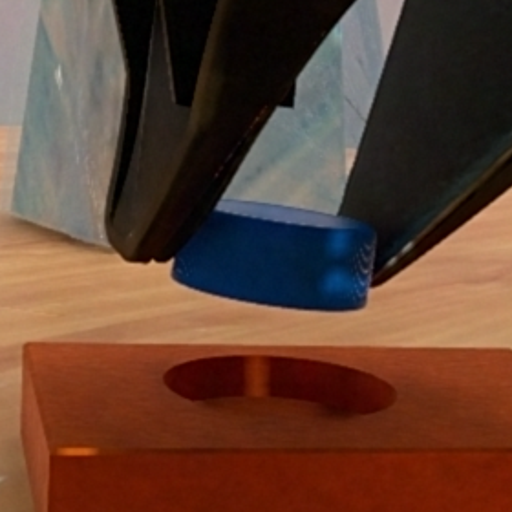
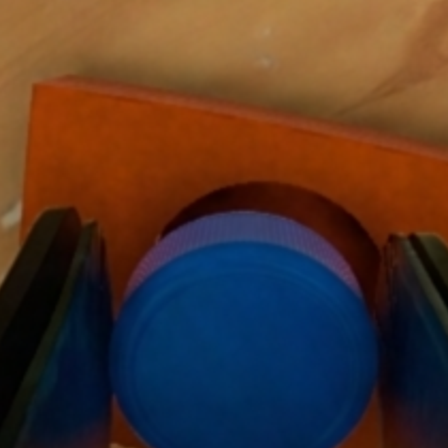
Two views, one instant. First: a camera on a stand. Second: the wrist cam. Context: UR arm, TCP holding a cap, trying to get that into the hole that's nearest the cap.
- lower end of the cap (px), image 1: (268, 290)
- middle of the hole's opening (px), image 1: (279, 384)
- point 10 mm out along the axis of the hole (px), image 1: (284, 321)
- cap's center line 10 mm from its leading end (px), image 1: (278, 225)
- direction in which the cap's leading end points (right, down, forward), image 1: [-0.14, 0.97, 0.19]
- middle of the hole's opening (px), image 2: (264, 304)
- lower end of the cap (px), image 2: (243, 330)
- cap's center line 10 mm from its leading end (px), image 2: (243, 369)
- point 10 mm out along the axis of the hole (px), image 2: (260, 334)
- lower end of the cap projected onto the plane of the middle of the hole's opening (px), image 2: (251, 286)
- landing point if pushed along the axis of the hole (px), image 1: (261, 380)

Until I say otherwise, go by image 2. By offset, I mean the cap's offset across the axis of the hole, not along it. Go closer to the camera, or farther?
Farther.

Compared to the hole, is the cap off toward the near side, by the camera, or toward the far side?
Toward the near side, 2.4 mm.

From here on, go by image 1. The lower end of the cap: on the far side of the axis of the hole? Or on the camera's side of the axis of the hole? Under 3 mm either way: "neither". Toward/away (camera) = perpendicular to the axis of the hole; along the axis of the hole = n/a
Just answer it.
neither

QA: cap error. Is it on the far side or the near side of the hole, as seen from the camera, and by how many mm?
Far side, 1.6 mm
